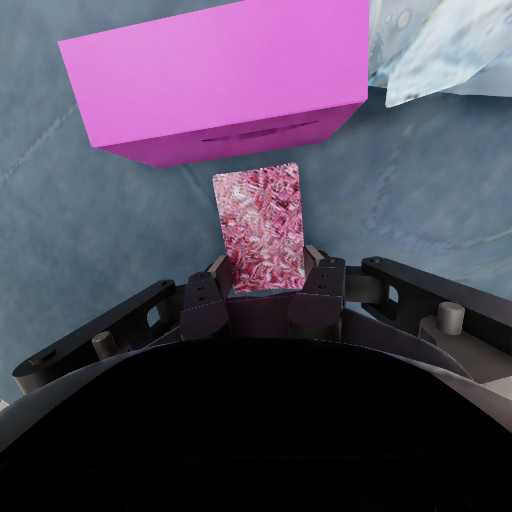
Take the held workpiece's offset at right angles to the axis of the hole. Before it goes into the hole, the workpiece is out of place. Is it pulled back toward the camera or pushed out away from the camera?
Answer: Pushed out
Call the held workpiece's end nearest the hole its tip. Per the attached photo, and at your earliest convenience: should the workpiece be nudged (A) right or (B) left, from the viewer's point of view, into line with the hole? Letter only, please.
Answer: A
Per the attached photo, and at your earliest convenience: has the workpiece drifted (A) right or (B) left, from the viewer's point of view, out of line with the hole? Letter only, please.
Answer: B
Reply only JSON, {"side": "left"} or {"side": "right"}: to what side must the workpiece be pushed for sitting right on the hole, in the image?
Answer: {"side": "right"}
